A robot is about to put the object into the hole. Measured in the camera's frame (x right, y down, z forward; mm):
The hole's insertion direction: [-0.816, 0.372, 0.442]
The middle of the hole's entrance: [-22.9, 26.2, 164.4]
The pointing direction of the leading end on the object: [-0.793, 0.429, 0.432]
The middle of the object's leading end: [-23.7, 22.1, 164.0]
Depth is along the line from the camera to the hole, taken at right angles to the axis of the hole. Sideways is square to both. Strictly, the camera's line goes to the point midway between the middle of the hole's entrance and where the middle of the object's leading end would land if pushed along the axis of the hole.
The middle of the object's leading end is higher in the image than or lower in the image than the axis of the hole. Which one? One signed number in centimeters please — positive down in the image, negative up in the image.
-0.40
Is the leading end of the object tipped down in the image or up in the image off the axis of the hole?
Down
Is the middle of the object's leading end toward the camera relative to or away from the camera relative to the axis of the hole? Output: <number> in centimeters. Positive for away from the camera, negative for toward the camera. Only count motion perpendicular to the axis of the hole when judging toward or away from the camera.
-0.03
